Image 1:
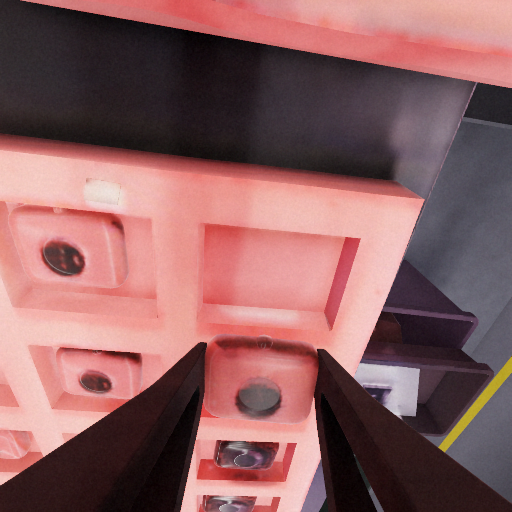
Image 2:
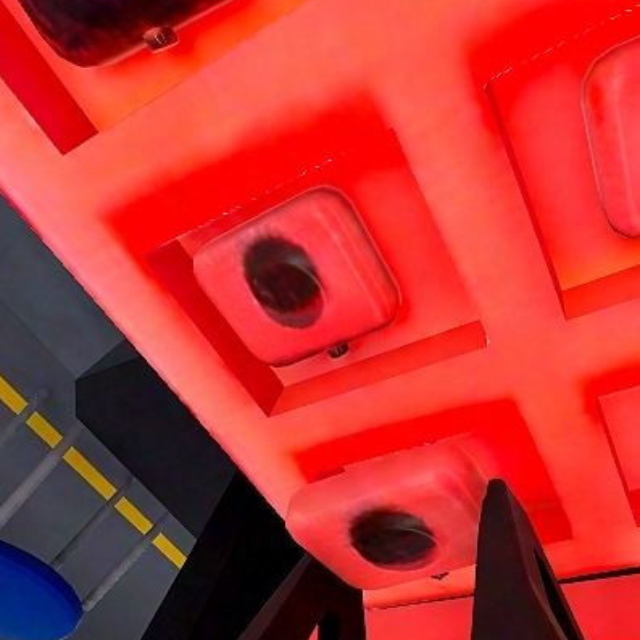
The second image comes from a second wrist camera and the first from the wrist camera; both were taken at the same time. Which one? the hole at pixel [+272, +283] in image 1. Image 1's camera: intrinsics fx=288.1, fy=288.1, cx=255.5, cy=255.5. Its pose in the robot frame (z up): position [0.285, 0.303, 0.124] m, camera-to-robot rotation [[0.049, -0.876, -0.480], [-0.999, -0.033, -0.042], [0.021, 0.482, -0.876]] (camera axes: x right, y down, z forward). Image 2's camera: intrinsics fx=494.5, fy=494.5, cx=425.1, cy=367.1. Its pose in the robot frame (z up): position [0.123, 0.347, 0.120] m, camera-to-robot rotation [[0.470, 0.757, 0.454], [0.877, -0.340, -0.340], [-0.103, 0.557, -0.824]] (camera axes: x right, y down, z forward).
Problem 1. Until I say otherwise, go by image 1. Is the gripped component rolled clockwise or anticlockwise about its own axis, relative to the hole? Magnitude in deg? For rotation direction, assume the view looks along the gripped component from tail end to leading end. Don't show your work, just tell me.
1 degree anticlockwise

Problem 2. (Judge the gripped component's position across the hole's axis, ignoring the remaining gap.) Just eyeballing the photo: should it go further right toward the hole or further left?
It should go further right.

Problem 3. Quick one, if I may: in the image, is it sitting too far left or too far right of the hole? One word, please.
left

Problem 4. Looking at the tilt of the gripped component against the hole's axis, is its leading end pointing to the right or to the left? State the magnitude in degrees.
2 degrees right

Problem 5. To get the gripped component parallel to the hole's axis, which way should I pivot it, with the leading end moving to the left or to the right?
Left

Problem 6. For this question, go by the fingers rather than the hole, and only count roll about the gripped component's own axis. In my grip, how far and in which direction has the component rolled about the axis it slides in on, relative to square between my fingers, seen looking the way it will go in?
3° clockwise

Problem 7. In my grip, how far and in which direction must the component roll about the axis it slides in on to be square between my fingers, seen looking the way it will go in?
3° counterclockwise

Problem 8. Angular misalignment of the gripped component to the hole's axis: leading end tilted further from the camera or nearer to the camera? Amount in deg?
8 degrees further

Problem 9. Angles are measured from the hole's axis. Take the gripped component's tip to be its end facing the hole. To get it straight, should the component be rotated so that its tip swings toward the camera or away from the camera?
Toward the camera

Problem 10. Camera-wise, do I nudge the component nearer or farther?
nearer

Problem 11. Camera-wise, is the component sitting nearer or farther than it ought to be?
farther

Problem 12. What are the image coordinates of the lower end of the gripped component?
[259, 372]

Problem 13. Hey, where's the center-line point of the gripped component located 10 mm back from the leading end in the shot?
[259, 393]

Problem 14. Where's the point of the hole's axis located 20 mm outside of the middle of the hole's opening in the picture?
[276, 315]

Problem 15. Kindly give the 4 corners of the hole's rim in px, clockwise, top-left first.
[197, 221], [361, 237], [331, 331], [196, 322]

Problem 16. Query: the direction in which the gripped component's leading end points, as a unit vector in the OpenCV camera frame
[0.03, -0.35, 0.94]

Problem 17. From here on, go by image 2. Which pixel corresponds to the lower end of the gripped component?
[402, 507]

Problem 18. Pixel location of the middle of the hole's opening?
[445, 506]

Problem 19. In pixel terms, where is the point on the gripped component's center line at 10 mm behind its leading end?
[401, 549]

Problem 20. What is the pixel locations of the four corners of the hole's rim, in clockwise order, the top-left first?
[310, 474], [523, 416], [577, 538], [388, 573]

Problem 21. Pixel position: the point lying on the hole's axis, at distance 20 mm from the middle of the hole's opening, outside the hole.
[440, 569]

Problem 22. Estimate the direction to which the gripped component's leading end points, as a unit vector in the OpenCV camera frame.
[-0.02, -0.64, 0.77]

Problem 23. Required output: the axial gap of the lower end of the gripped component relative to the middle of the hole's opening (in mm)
22.6

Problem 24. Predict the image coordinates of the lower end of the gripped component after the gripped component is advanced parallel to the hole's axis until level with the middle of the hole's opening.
[414, 437]

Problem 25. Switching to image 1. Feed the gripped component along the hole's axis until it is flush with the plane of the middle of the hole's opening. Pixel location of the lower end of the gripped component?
[258, 330]

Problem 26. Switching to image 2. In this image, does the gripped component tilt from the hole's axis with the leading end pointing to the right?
No
